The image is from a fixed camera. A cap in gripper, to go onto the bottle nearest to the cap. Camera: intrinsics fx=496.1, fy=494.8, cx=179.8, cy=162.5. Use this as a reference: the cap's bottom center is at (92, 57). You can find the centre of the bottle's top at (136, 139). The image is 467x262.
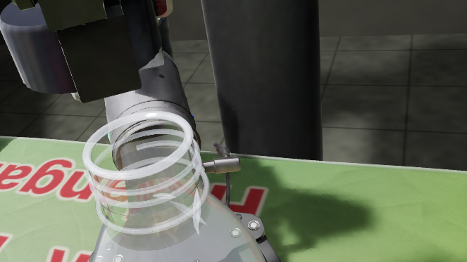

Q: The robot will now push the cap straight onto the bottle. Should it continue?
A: No. Shift the cap 0.0052 m right and 0.0104 m toward the camera. Then guide it straight on.
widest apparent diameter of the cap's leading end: 144 px
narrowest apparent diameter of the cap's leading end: 55 px
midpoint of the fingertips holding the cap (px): (97, 45)
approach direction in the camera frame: [0.19, 0.79, 0.58]

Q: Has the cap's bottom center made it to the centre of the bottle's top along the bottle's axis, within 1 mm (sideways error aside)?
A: no
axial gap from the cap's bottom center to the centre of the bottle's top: 0.0239 m
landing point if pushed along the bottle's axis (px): (114, 127)
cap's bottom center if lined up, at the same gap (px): (114, 66)
